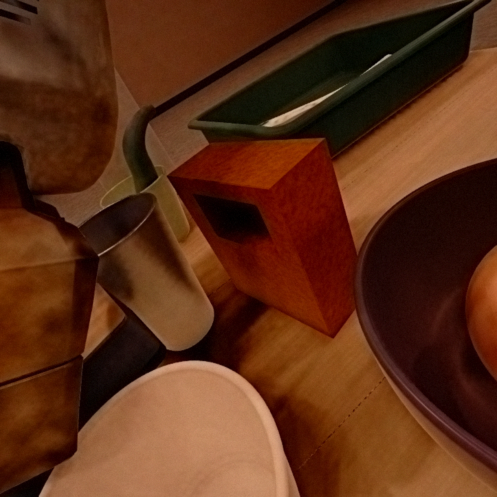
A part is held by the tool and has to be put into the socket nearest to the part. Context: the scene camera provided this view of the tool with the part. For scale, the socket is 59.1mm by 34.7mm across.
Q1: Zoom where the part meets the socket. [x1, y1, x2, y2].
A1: [0, 120, 300, 420]
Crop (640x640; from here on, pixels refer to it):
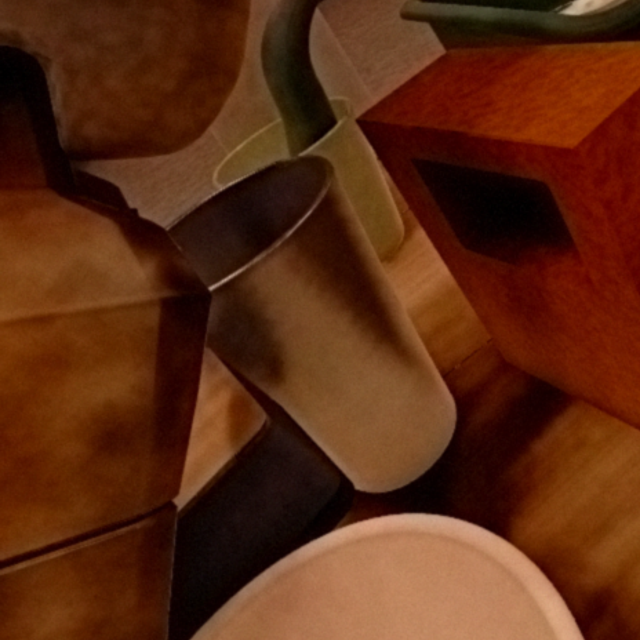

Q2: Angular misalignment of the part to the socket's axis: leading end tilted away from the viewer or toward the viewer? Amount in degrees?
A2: toward, 3°

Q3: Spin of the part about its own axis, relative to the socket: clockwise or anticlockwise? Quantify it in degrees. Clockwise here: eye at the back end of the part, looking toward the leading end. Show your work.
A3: Across its leading end, its midline runs from (232, 374) to (317, 443)
Matched to the socket, that would run from (233, 375) to (317, 443)
So it's rolled about 1° anticlockwise
So: anticlockwise, 1°

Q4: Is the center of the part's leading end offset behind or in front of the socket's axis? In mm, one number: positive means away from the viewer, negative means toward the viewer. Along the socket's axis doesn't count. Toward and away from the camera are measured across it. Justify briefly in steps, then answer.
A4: Leading end at (277, 411), socket at (497, 220)
Gap along the axis ≈ 71.6 mm
Pushed straight in, it lands at (481, 227)
Its miss has a component of 16.3 px away from the viewer
Scale that way ≈ 1.41 px/mm
Offset = 16.3 / 1.41 = 11.6 mm
So: 11.6

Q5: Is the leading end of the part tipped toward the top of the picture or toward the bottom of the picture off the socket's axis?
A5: up

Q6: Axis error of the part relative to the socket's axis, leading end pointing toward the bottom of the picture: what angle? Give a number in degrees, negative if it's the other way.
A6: -4

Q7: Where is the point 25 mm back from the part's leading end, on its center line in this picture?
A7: (195, 495)

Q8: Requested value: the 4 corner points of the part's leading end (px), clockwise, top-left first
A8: (203, 340), (282, 406), (362, 491), (271, 418)

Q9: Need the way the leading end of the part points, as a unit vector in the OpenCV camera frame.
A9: [0.63, -0.71, 0.32]

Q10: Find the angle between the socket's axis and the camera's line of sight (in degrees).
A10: 66°

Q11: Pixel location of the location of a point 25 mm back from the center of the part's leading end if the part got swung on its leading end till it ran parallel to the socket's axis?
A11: (189, 490)
